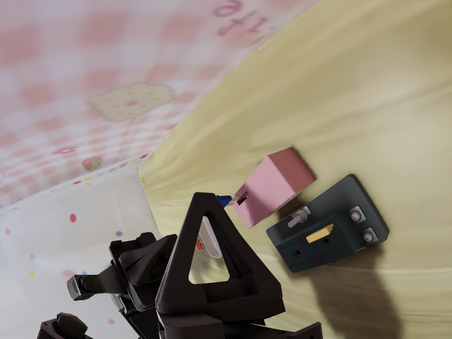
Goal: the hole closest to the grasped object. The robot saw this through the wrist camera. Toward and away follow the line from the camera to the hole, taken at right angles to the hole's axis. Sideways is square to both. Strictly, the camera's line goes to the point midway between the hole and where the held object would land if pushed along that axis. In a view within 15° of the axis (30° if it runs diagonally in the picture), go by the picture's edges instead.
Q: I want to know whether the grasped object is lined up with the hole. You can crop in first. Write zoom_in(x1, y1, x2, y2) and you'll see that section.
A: zoom_in(200, 160, 300, 260)
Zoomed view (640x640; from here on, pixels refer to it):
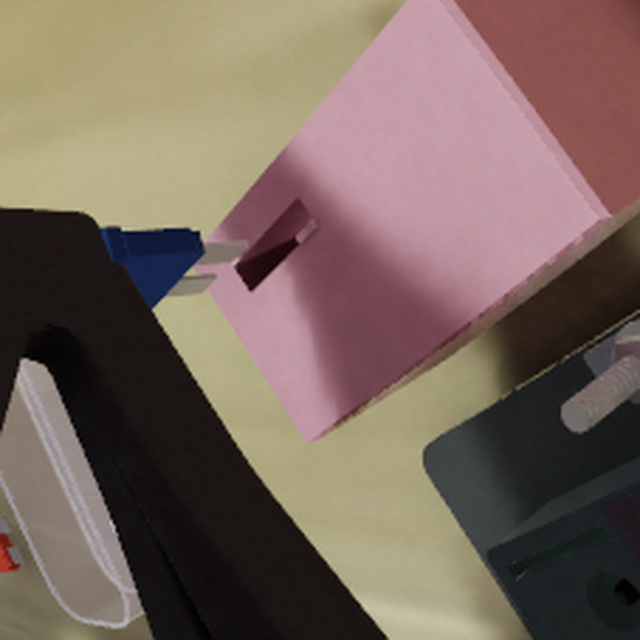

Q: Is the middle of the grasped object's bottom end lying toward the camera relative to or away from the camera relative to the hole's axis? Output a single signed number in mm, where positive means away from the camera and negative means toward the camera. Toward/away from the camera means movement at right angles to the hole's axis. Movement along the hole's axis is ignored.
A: -0.5

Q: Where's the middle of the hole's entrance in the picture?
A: (273, 247)

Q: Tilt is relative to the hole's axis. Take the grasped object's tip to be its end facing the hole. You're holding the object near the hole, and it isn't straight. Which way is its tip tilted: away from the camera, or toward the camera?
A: toward

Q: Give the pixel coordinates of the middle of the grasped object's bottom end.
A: (223, 268)

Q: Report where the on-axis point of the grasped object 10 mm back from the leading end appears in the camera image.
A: (146, 274)

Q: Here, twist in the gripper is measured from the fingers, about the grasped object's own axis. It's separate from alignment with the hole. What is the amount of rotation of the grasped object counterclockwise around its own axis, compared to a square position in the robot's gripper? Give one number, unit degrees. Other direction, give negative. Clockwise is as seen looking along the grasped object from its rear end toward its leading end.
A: 1.4

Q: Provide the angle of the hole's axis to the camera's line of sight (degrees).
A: 54.1

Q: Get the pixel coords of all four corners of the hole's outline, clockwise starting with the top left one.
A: (298, 196), (317, 225), (250, 293), (233, 266)

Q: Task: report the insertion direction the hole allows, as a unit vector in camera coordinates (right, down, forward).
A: [0.78, -0.27, 0.57]

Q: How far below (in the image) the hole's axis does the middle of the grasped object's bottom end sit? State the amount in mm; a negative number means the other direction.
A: -0.3

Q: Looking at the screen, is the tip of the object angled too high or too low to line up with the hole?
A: Too low

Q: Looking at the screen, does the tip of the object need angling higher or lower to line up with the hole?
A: Higher

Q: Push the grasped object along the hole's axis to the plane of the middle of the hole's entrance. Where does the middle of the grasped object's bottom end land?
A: (274, 243)
